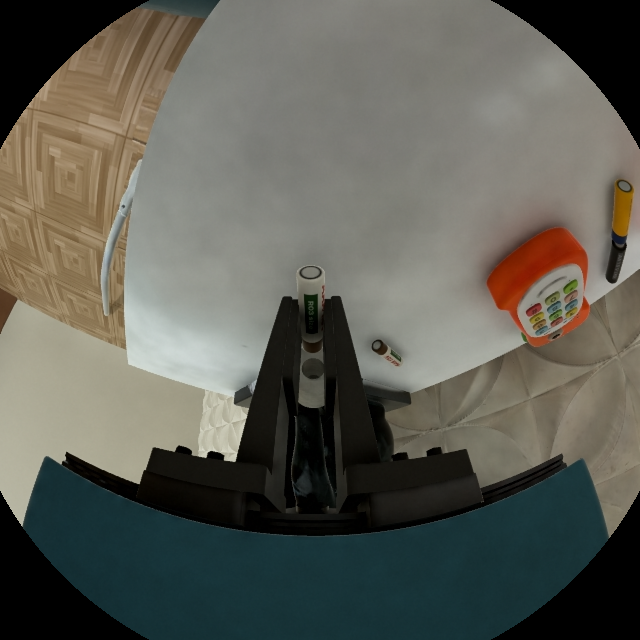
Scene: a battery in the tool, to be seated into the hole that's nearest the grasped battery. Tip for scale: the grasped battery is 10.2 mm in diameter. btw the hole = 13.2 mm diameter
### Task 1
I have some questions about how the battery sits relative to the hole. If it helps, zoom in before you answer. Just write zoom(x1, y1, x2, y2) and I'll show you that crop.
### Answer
zoom(250, 290, 380, 420)
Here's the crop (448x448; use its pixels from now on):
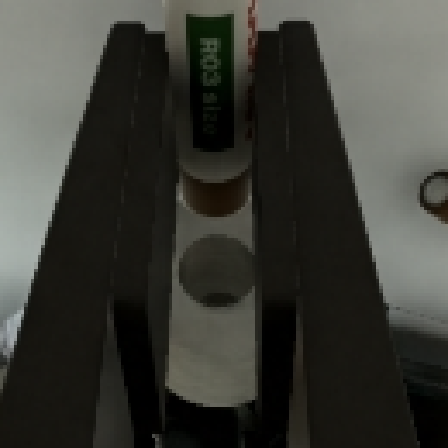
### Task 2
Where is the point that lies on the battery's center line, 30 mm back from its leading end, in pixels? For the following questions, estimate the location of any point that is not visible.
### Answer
(211, 40)
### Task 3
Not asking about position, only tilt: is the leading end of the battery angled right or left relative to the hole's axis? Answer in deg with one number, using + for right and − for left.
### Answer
0
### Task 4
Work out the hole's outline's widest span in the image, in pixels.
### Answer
80 px
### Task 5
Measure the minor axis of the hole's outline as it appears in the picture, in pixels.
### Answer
72 px
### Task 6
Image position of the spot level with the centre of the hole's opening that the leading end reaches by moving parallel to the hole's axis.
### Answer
(218, 270)
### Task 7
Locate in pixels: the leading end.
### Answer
(216, 195)
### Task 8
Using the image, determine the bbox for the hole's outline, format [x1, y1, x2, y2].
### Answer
[177, 234, 257, 307]
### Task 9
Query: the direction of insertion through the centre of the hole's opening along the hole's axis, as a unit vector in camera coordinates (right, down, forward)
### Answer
[-0.01, 0.56, 0.83]
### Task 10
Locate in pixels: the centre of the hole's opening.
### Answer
(217, 270)
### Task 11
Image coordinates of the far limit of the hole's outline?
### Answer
(216, 234)
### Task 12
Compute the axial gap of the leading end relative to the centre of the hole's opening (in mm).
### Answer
26 mm
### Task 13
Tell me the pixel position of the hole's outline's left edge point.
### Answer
(177, 271)
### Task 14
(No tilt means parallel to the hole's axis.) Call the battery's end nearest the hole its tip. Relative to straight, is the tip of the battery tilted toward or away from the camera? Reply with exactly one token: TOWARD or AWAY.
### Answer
TOWARD
